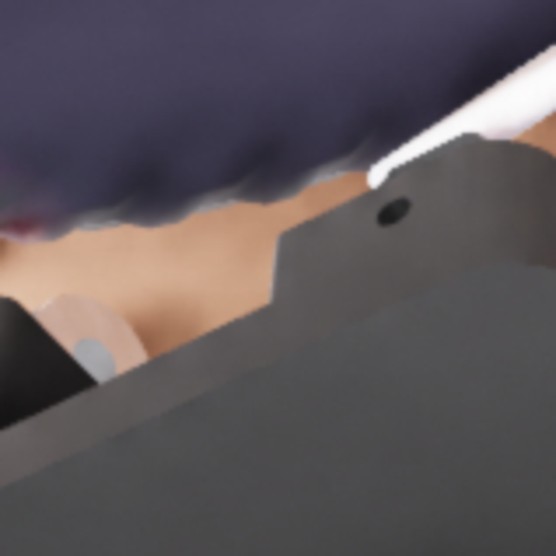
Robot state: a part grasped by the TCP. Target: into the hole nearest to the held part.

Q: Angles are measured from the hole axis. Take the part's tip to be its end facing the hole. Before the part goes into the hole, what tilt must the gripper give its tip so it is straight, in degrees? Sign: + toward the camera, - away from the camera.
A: -4°
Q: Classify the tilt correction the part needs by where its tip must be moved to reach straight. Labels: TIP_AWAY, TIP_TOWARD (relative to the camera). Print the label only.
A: TIP_AWAY
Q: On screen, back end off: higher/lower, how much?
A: Higher, 2°
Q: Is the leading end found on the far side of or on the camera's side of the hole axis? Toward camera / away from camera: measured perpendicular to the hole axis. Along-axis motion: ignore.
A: camera's side
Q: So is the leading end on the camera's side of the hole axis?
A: yes
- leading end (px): (381, 191)
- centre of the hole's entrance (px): (94, 363)
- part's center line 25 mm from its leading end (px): (518, 102)
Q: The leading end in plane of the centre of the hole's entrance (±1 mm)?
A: no
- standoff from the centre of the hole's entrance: 66 mm
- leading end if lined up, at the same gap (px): (389, 186)
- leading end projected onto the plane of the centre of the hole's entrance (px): (83, 369)
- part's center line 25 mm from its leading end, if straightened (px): (518, 109)
